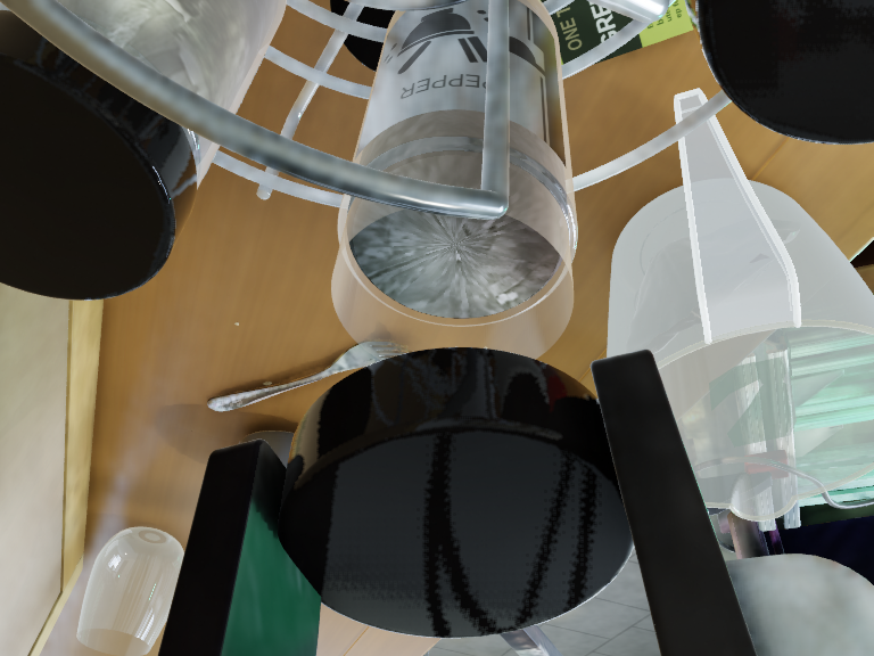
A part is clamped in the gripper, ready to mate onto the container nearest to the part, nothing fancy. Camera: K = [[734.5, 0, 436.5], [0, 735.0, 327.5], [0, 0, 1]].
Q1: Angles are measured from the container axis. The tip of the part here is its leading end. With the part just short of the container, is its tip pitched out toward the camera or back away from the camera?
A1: Back away from the camera
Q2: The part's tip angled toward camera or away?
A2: away
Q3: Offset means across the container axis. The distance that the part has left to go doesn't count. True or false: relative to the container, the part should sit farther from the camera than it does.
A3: False
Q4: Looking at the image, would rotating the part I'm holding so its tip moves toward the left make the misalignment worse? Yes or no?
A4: Yes
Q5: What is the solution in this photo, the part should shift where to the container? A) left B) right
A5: A
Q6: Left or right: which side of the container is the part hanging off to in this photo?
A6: right
